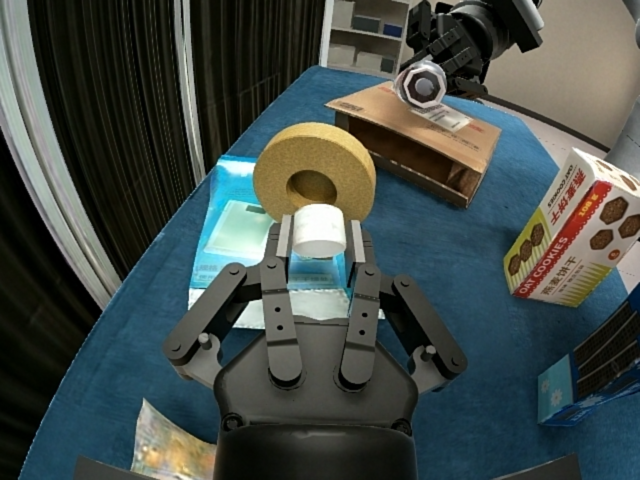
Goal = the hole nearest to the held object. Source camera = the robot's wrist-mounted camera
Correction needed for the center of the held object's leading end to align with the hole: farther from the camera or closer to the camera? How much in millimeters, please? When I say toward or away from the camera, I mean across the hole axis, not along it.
Farther, 8 mm

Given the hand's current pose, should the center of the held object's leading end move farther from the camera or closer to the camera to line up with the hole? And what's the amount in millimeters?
Farther, 8 mm
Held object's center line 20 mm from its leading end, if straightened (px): [311, 236]
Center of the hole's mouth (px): [311, 192]
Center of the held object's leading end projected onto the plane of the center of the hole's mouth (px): [327, 187]

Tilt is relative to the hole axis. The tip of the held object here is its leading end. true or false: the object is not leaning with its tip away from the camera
true

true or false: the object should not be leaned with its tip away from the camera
false

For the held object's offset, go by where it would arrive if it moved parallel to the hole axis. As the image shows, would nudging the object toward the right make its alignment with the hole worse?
Yes

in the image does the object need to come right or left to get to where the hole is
left

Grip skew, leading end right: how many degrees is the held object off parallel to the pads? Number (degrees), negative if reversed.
-4.2
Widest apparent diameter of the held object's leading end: 48 px
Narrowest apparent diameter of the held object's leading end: 22 px
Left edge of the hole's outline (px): [286, 183]
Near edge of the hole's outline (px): [317, 171]
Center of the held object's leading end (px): [318, 215]
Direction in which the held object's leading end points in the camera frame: [-0.02, -0.93, 0.38]

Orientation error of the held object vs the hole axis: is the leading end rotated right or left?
Left

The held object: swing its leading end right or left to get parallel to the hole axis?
Right
